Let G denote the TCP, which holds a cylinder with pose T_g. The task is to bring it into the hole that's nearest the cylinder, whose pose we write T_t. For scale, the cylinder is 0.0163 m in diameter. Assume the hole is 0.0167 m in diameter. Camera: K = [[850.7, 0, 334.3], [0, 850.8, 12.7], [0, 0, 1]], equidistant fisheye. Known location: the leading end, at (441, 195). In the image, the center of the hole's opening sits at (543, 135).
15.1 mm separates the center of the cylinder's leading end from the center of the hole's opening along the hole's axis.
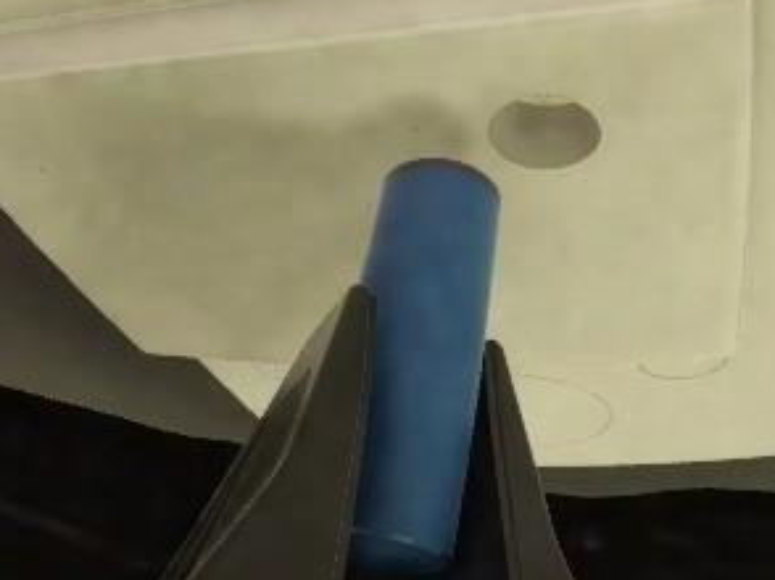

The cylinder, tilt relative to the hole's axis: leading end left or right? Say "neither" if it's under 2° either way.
neither
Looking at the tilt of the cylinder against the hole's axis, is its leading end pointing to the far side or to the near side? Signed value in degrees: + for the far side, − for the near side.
3.4
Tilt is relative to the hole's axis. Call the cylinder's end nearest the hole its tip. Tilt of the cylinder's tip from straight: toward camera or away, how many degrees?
Away, 3.4°
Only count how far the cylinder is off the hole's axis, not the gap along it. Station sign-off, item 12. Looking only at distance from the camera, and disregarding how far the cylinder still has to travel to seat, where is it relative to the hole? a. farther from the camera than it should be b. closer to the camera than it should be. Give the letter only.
b
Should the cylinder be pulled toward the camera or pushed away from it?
pushed
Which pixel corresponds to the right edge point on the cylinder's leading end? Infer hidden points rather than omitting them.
(501, 201)
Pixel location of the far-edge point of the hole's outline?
(538, 170)
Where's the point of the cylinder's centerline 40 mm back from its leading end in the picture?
(388, 475)
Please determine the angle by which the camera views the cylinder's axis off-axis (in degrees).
51.3°
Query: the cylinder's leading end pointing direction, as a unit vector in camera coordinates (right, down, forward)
[0.21, -0.62, 0.75]
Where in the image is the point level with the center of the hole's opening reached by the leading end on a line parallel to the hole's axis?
(453, 111)
